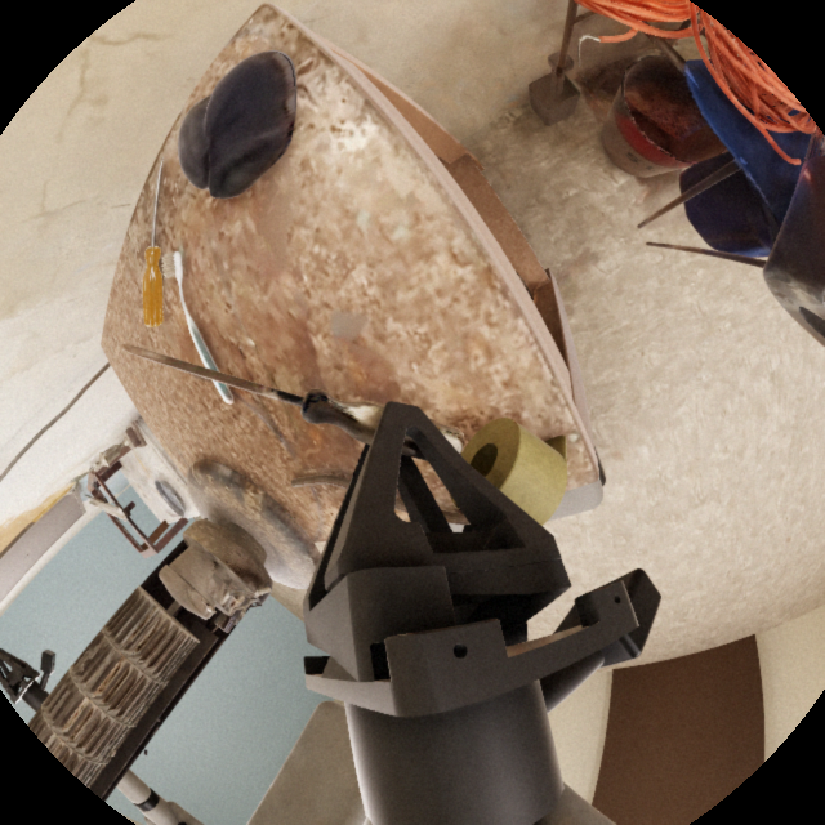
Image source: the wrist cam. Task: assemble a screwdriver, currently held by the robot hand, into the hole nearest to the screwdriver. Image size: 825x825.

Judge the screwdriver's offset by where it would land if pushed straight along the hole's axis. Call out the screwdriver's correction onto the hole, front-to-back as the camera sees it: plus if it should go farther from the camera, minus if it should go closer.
-4.3 mm
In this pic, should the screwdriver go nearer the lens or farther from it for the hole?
Nearer
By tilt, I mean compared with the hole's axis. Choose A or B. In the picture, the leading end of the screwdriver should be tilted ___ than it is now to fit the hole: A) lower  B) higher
A
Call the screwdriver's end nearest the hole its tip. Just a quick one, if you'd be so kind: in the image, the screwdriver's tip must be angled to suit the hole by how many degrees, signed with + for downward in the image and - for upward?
+14°
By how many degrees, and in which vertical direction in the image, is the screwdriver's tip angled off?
14° up
